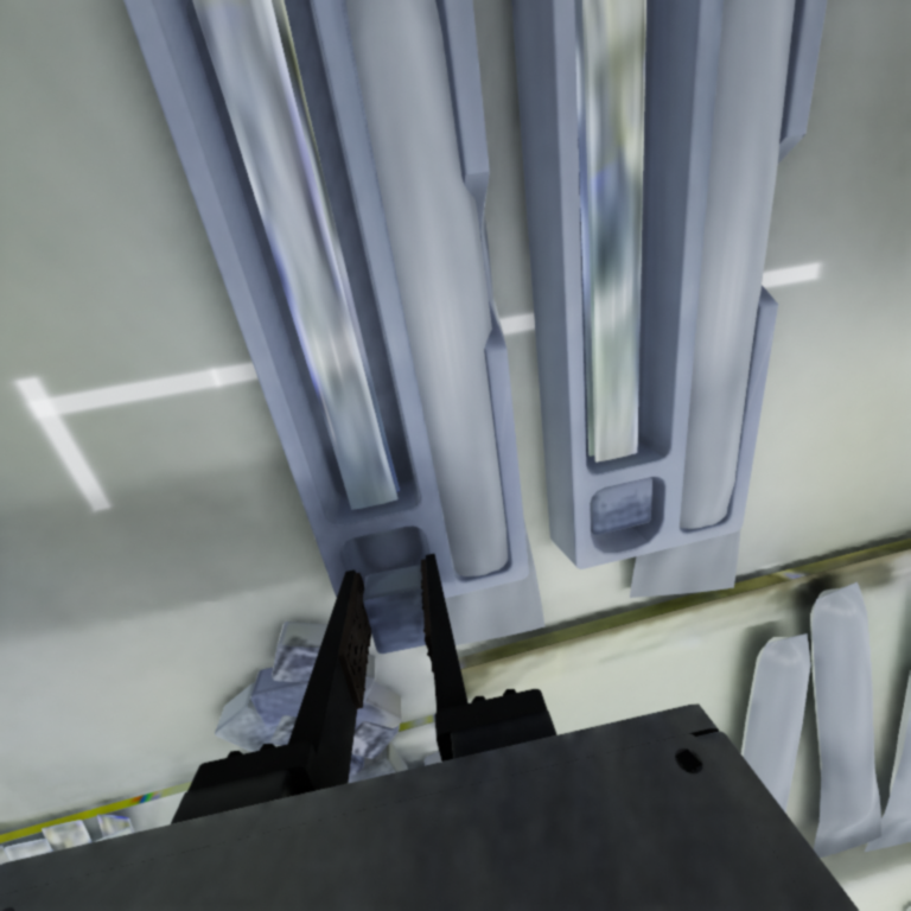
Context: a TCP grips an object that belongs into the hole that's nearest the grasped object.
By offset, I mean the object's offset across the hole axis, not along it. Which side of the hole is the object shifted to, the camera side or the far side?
The far side, 15 mm.

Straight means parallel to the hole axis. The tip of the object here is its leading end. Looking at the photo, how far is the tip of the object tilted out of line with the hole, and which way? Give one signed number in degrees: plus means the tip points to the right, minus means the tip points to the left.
3°

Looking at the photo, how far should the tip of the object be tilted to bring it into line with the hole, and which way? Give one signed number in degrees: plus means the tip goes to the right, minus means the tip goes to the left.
-3°

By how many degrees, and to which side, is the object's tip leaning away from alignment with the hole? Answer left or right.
3 degrees, right

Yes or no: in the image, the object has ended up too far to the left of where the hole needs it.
No

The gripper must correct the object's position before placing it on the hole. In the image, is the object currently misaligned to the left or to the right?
To the right

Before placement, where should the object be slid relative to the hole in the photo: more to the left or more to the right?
It should be slid more to the left.
